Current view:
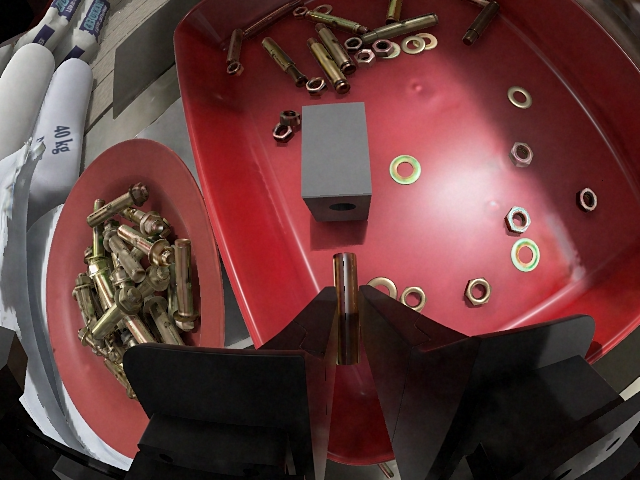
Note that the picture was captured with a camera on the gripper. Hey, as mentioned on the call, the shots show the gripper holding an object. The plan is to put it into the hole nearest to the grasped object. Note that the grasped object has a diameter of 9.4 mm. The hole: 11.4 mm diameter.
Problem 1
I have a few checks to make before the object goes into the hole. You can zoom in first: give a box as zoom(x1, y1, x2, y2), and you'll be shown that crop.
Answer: zoom(230, 170, 410, 350)
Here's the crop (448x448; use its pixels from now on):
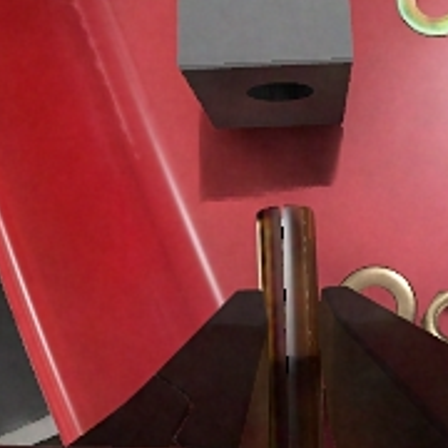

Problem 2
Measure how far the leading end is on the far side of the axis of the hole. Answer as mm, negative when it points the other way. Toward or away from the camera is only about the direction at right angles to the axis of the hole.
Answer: -2

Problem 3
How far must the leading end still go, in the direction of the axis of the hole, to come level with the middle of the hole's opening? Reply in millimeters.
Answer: 20 mm

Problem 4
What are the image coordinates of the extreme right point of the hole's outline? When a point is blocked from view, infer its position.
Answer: (314, 91)

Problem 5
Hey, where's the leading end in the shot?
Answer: (284, 211)

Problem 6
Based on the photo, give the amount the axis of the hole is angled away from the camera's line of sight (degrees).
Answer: 74°

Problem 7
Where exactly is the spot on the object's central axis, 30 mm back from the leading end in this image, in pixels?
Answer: (292, 402)

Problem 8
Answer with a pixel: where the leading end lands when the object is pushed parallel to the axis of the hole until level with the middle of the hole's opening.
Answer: (281, 88)

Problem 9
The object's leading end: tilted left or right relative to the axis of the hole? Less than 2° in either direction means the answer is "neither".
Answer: neither

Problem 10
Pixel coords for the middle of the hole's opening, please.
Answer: (280, 92)

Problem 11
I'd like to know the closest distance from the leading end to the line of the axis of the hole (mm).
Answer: 2 mm
